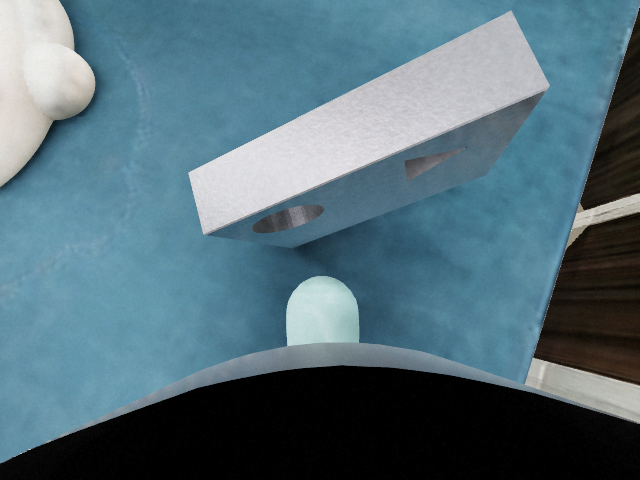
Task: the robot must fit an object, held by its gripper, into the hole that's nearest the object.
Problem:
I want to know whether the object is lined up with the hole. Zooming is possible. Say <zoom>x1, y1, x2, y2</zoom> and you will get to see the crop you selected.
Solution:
<zoom>170, 160, 390, 380</zoom>
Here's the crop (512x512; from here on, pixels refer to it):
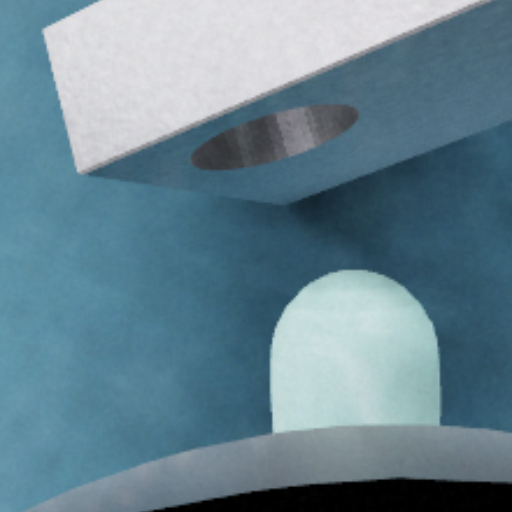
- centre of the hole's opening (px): x=276, y=139
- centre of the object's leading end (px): x=352, y=269
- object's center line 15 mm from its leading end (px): x=354, y=348
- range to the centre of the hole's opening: 14.2 cm
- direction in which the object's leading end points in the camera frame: [-0.02, -1.00, 0.08]
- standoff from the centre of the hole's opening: 28.7 mm
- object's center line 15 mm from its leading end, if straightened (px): x=376, y=345
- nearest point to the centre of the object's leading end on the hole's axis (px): x=318, y=279
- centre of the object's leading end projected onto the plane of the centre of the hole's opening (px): x=309, y=132
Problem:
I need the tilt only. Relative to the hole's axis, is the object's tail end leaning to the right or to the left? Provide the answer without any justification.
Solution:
left
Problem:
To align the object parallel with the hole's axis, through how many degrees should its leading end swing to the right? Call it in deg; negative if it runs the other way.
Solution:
-16
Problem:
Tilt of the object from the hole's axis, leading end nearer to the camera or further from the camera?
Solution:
nearer
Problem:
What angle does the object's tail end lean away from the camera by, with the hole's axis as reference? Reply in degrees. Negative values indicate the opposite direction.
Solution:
+7
